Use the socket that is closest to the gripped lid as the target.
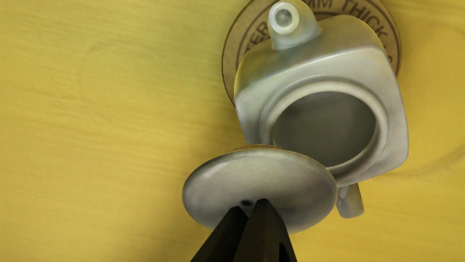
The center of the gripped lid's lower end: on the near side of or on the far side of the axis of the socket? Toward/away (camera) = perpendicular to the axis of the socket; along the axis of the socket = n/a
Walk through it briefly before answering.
Leading end at [257, 174], socket at [325, 138]
Gap along the axis ≈ 11.7 mm
Pushed straight in, it lands at [258, 156]
Its miss has a component of 12.9 px to the far side
Scale that way ≈ 2.05 px/mm
Offset = 12.9 / 2.05 = 6.3 mm
Answer: Far side
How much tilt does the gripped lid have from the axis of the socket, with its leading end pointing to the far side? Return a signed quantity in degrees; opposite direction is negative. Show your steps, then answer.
If it were straight, the gripped lid would be seen about 40° from end-on
It's seen about 54° from end-on
Its rear end leans 54 - 40 = 14° to the far side, so its leading end points to the near side
Answer: -14
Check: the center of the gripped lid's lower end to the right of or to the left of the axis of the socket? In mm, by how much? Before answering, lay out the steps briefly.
Leading end at [257, 174], socket at [325, 138]
Gap along the axis ≈ 11.7 mm
Pushed straight in, it lands at [258, 156]
Its miss has a component of 67.3 px left
Scale that way ≈ 2.55 px/mm
Offset = 67.3 / 2.55 = 26.4 mm
Answer: Left, 26.4 mm
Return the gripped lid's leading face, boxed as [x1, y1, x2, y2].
[209, 143, 306, 200]
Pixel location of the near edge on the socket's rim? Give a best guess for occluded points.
[324, 91]
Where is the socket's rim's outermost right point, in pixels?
[380, 135]
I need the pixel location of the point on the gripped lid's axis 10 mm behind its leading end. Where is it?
[258, 197]
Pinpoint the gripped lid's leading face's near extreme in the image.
[252, 143]
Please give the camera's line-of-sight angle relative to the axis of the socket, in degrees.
35 deg
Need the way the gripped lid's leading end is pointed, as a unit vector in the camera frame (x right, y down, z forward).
[0.01, -0.73, 0.68]
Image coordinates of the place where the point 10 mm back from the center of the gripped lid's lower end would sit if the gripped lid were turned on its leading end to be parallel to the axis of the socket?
[257, 192]
